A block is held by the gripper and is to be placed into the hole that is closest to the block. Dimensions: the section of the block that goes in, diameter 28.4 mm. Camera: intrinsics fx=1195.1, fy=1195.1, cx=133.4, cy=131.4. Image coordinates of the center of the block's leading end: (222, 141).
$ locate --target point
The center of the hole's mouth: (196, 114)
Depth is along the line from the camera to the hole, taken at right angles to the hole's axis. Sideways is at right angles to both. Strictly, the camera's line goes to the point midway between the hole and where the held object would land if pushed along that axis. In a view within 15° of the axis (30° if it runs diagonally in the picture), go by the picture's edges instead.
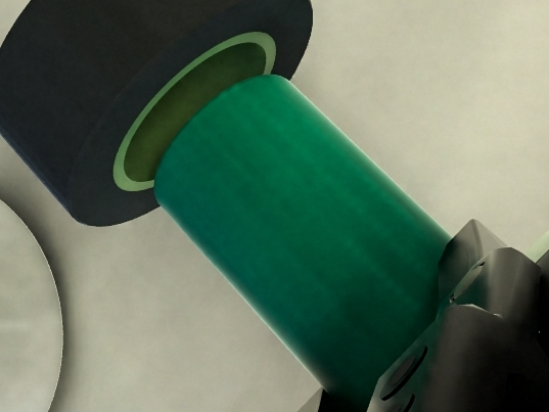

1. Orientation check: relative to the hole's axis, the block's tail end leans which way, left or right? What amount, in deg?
0°
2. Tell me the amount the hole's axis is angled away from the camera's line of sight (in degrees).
69
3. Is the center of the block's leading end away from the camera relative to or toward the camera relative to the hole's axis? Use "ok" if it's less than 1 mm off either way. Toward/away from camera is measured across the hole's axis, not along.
away
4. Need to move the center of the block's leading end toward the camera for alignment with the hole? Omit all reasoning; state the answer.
yes
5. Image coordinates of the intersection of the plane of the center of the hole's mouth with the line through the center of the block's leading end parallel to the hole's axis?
(206, 124)
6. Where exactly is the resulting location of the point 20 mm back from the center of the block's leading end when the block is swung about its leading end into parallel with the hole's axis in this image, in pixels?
(308, 229)
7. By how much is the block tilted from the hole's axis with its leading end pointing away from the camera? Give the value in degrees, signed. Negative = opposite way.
6
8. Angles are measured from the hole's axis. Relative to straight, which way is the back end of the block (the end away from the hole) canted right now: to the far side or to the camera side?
Camera side
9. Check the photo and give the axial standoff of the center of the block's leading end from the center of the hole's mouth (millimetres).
4
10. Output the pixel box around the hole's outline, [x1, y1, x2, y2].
[123, 42, 266, 181]
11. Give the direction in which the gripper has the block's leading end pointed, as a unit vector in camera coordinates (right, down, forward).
[-0.59, -0.65, 0.49]
